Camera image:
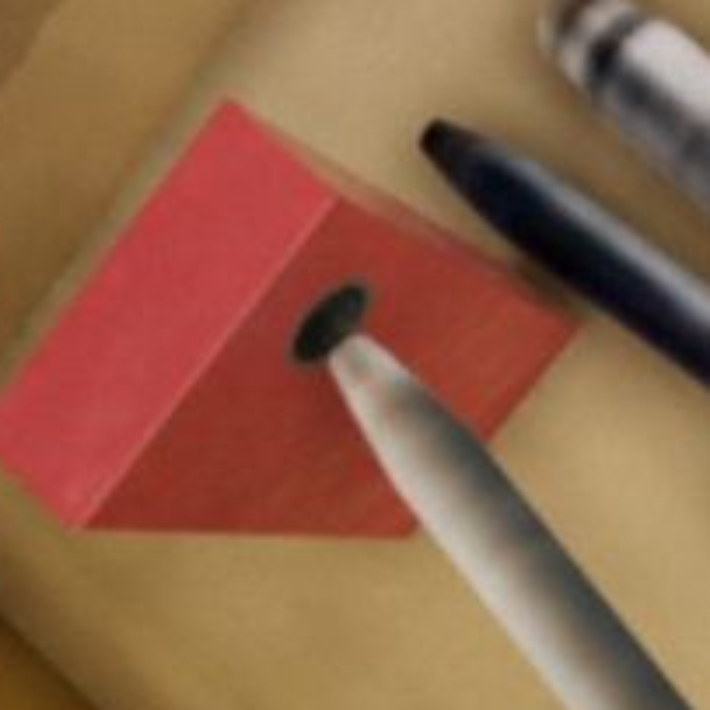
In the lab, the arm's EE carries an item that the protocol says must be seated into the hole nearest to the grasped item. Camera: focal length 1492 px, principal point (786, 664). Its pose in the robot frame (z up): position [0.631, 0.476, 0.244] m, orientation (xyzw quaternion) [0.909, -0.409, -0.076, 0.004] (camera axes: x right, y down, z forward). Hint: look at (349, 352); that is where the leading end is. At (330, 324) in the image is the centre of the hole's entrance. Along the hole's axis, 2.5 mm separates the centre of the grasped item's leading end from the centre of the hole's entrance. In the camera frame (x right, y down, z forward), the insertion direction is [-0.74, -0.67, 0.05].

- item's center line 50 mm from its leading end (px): (604, 677)
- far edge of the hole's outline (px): (345, 338)
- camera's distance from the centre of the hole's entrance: 18.4 cm
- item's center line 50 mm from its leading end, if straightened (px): (665, 635)

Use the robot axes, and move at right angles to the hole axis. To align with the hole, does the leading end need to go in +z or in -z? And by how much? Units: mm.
+z, 3.3 mm

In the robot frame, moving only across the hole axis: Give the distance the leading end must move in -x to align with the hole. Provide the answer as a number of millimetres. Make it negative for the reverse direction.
-1.5

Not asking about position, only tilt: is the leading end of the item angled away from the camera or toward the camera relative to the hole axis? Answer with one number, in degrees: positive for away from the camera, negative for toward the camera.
+7

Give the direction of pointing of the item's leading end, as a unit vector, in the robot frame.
[0.13, 0.98, -0.15]

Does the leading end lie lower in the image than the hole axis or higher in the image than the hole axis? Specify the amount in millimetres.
lower, 0.9 mm

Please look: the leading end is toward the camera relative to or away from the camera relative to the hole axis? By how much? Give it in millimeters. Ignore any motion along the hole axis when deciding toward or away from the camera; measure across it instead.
away, 3.5 mm

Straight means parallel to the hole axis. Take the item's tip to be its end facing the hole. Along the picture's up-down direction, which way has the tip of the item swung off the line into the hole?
Upward

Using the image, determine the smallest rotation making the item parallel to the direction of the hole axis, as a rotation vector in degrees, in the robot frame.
[9, 0, 8]
